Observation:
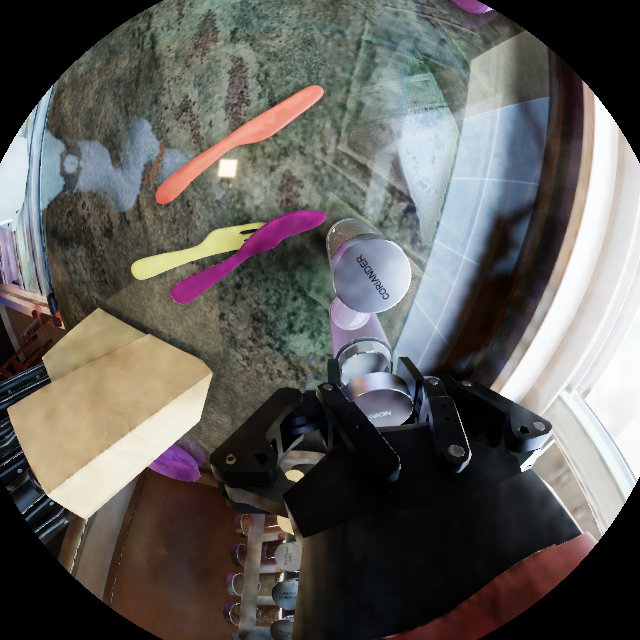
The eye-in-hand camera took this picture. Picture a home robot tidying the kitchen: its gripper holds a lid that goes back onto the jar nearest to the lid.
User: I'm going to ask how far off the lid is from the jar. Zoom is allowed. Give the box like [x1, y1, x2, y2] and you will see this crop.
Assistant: [310, 310, 450, 450]
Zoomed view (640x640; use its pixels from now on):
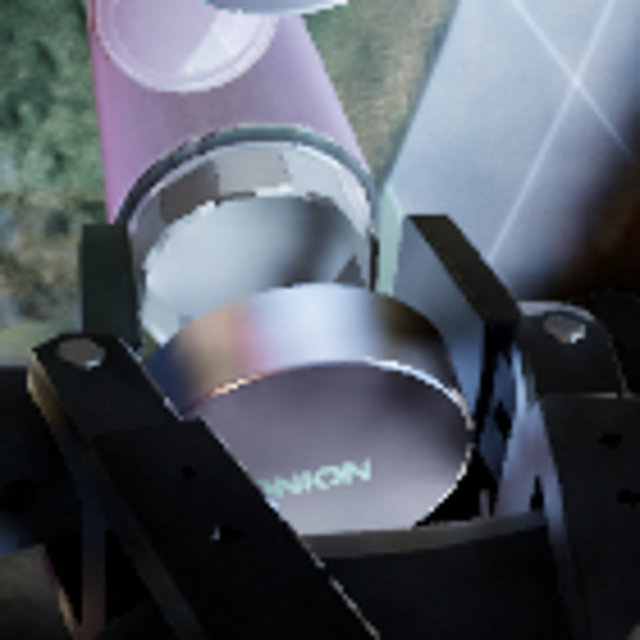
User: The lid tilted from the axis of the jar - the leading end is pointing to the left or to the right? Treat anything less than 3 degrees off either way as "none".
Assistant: none
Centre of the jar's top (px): [259, 285]
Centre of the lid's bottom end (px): [290, 404]
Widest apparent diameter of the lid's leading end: 330 px
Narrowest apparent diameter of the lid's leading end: 207 px
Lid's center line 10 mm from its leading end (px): [302, 463]
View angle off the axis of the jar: 43.8 degrees
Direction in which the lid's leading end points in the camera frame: [0.00, -0.51, 0.86]
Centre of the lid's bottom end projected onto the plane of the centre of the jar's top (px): [258, 275]
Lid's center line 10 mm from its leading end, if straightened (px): [303, 462]
